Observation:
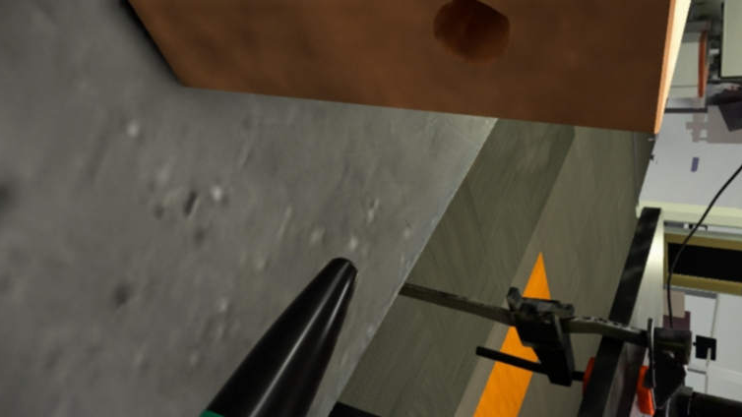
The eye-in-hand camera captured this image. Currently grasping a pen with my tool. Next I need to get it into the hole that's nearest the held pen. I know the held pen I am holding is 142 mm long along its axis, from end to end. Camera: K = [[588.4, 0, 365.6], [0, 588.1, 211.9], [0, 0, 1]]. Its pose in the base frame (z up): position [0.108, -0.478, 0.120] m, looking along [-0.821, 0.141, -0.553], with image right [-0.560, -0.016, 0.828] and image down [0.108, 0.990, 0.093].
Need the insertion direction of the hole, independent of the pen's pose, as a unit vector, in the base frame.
[-0.72, -0.69, 0.00]

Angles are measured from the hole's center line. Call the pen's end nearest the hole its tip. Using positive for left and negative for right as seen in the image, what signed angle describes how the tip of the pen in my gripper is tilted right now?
-3°

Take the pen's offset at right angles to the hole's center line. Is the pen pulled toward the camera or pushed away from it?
pushed

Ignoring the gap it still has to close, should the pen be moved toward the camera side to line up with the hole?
Yes

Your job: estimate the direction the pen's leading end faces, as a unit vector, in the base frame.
[-0.75, -0.66, 0.02]
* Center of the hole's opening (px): (472, 33)

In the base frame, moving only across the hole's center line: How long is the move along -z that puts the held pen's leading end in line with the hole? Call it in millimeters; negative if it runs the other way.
-6.2
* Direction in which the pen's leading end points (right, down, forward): [0.45, -0.73, 0.52]
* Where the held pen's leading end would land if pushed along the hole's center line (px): (446, 78)
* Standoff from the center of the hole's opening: 34.5 mm

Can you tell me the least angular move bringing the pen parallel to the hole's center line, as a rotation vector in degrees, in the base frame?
[1, -1, 3]
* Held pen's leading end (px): (347, 265)

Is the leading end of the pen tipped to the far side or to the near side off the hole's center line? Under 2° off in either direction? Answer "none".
none
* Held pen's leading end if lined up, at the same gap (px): (366, 232)
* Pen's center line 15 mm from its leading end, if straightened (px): (287, 377)
